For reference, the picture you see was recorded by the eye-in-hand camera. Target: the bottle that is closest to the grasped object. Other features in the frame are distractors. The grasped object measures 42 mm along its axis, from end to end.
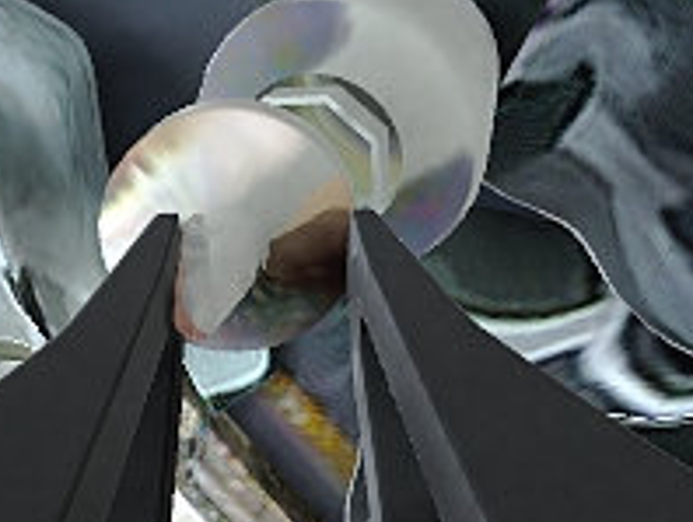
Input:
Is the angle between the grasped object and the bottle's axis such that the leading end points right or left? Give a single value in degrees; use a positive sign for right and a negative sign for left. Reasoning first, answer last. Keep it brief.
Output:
Leading end at x=236, y=211
30 mm back along its center line: x=209, y=284
If it were straight, that would be at x=156, y=285
The difference has a component of 50.9 px right
At about 7.64 px/mm, that's 50.9 / 7.64 = 6.7 mm
Its tail end leans asin(6.7 / 30) = 13° that way, so its leading end points left
Final answer: -13
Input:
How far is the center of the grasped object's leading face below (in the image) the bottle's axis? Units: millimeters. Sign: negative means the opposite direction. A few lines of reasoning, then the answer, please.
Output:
Leading end at x=236, y=211, bottle at x=301, y=174
Gap along the axis ≈ 25.0 mm
Pushed straight on, it lands at x=281, y=169
Its miss has a component of 3.6 px up in the image
Scale that way ≈ 5.12 px/mm
Offset = 3.6 / 5.12 = 0.7 mm
Final answer: -0.7
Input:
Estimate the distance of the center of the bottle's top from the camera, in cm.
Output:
15.2 cm
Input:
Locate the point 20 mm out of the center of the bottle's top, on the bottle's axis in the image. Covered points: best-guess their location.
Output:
x=269, y=208
